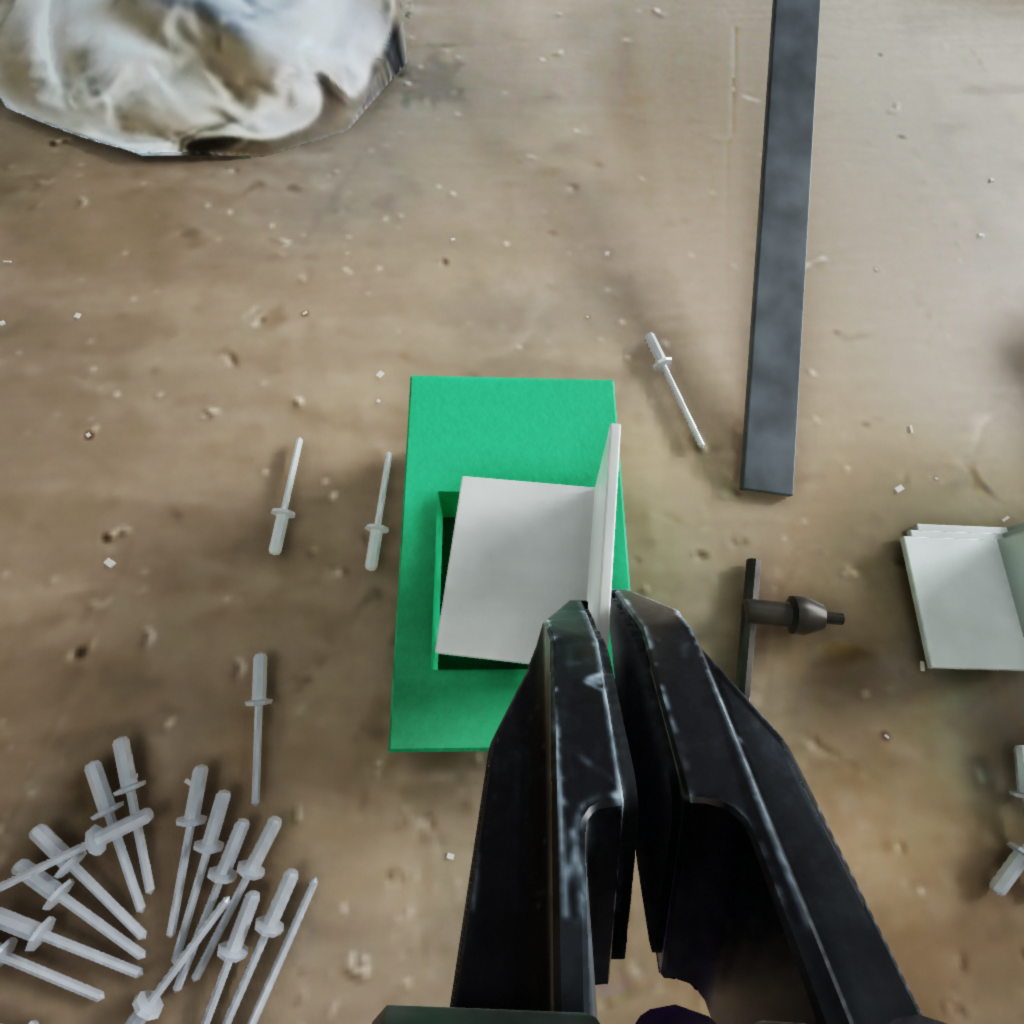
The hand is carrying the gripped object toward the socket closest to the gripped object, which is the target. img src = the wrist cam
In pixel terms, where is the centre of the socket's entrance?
(507,576)

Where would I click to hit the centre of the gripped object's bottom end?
(522,568)

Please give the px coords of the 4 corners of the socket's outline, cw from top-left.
(437,491), (576,492), (585,668), (430,669)

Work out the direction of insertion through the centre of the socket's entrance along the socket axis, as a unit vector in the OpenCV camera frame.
[-0.05, 0.33, 0.94]

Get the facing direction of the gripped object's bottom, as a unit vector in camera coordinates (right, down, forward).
[0.05, 0.32, 0.94]

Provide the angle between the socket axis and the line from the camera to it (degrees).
13 deg

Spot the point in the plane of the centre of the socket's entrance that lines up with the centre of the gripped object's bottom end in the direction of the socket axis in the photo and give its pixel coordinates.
(521,573)

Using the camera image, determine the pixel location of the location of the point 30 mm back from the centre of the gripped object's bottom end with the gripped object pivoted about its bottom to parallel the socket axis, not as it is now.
(534,530)

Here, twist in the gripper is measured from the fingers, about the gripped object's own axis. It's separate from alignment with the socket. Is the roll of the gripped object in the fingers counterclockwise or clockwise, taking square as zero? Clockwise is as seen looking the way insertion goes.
Clockwise

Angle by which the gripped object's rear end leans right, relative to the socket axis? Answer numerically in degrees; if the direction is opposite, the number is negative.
-6

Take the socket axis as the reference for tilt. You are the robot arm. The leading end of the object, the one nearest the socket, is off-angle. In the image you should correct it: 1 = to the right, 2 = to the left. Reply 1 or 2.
2

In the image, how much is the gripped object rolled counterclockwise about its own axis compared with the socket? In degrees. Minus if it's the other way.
-7

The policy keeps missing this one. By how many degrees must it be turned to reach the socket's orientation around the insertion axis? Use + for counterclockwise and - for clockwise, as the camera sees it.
7°

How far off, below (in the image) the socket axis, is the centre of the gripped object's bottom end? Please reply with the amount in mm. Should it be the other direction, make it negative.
-0.7

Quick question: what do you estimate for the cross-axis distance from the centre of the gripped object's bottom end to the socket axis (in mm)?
3.3 mm
